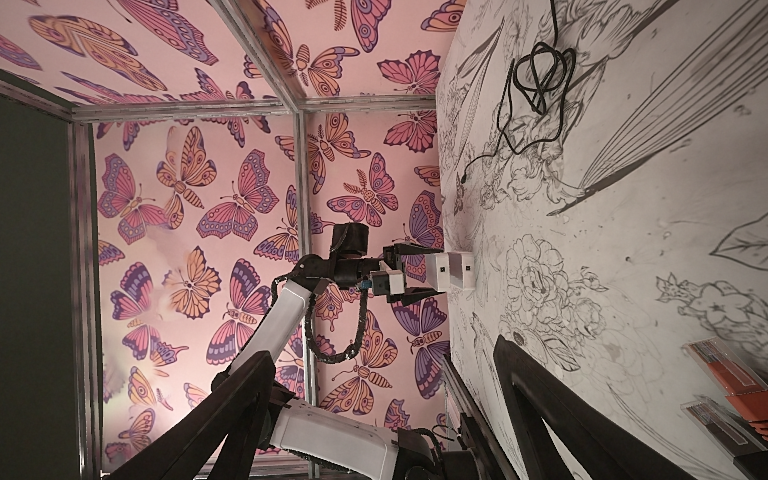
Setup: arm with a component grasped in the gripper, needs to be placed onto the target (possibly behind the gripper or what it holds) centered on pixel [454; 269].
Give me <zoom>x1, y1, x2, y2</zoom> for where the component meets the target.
<zoom>390, 230, 490, 330</zoom>
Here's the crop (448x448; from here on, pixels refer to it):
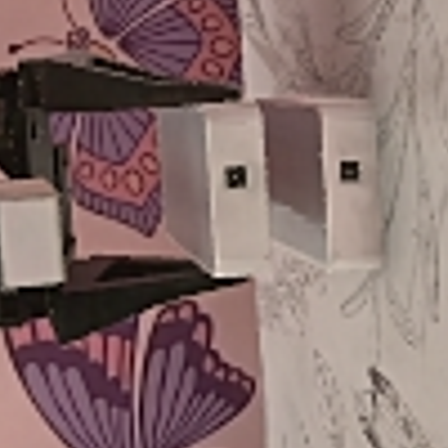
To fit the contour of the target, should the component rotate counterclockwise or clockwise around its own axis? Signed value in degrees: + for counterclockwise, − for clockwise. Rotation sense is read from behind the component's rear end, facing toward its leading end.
2
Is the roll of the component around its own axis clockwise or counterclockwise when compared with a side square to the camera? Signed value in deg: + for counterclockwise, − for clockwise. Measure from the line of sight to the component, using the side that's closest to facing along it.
-8
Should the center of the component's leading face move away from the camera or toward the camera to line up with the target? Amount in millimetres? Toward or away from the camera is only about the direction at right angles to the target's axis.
Hard to tell from this view: somewhere between 1.0 mm toward and 26.0 mm away. A closer look or another angle would help.
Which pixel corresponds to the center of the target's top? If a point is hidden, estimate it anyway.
[287, 176]
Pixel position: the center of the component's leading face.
[234, 174]
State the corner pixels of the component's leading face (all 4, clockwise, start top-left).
[202, 91], [263, 101], [275, 277], [211, 232]
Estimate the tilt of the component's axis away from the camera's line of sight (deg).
76
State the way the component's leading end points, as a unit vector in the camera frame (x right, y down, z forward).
[1.00, -0.07, 0.02]
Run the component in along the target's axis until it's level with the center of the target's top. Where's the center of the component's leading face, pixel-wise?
[294, 170]
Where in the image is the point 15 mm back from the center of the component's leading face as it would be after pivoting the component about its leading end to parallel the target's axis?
[199, 175]
